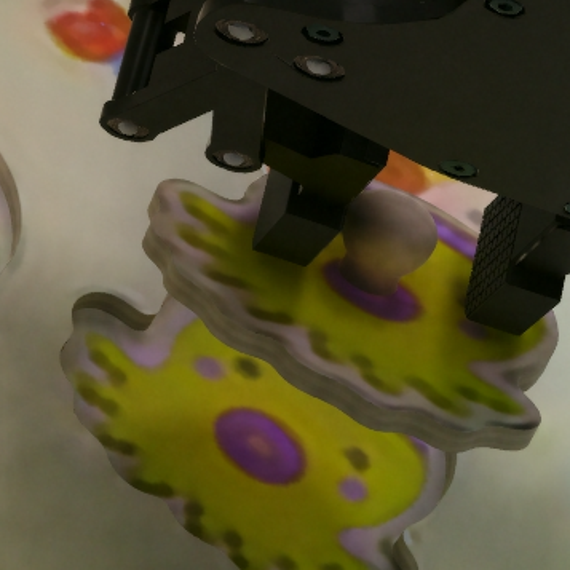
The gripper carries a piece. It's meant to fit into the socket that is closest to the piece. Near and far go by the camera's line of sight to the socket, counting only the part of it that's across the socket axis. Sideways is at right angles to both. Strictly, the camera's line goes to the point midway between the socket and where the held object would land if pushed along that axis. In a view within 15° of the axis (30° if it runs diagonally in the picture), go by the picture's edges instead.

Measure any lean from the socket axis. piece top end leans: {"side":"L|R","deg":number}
{"side":"L","deg":7}
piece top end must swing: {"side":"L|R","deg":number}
{"side":"R","deg":7}
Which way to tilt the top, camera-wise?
Toward the camera.
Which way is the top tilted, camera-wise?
Away from the camera.
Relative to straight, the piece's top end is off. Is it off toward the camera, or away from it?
away
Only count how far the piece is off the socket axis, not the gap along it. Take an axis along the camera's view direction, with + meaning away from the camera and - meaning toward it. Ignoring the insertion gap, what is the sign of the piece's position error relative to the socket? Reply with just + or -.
-
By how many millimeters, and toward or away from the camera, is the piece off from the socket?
3.3 mm toward the camera.
